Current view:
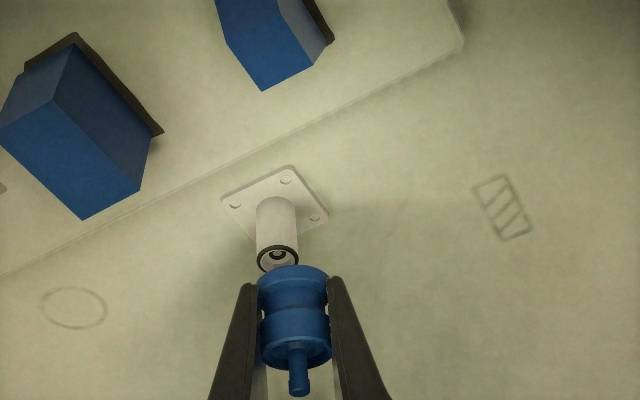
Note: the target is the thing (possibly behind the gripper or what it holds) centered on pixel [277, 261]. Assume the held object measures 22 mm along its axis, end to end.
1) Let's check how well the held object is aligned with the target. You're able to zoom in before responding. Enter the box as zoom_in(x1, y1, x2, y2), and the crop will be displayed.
zoom_in(190, 170, 420, 400)
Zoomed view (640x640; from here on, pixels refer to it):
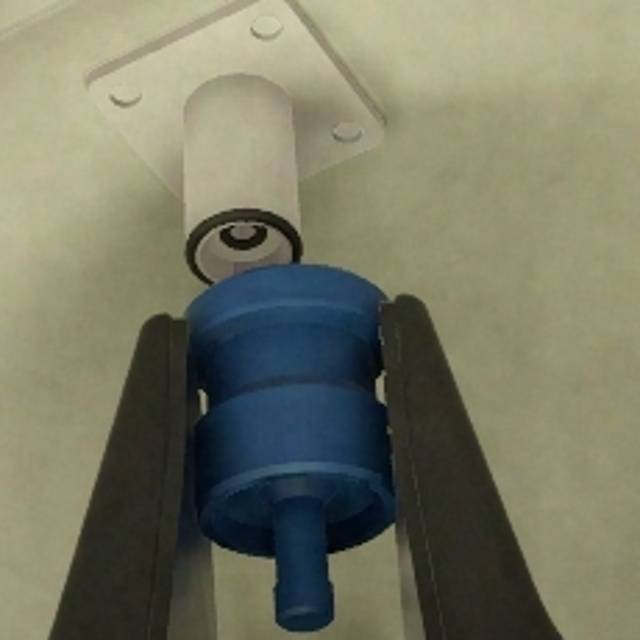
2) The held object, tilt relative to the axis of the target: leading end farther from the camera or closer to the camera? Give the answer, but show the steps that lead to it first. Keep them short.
If it were straight, the held object would be seen about 48° from end-on
It's seen about 58° from end-on
Its back end leans 58 - 48 = 10° farther from the camera, so its leading end points closer to the camera
Answer: Closer
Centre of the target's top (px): (244, 255)
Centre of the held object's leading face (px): (286, 316)
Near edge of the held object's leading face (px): (284, 257)
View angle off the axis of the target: 46 degrees
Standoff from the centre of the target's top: 6.4 mm
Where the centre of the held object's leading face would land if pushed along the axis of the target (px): (282, 249)
